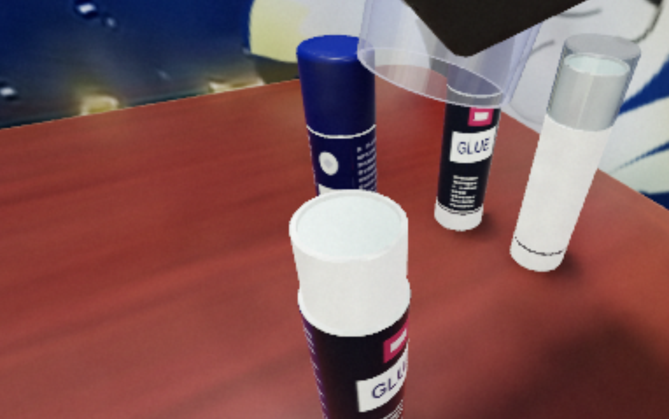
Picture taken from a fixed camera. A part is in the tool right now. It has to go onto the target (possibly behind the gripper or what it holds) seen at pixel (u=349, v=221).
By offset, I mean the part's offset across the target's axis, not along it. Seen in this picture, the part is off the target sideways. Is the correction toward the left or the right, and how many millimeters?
Toward the left, 15 mm

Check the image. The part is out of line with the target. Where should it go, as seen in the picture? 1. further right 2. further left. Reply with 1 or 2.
2

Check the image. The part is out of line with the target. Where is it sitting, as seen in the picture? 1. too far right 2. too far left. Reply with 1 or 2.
1

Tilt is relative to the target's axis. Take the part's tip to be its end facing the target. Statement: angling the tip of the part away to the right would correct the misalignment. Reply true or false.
true

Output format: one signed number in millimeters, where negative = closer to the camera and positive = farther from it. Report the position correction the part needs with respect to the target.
-4

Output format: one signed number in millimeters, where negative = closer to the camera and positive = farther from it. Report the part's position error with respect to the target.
4

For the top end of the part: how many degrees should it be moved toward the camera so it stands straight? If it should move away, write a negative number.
+5°
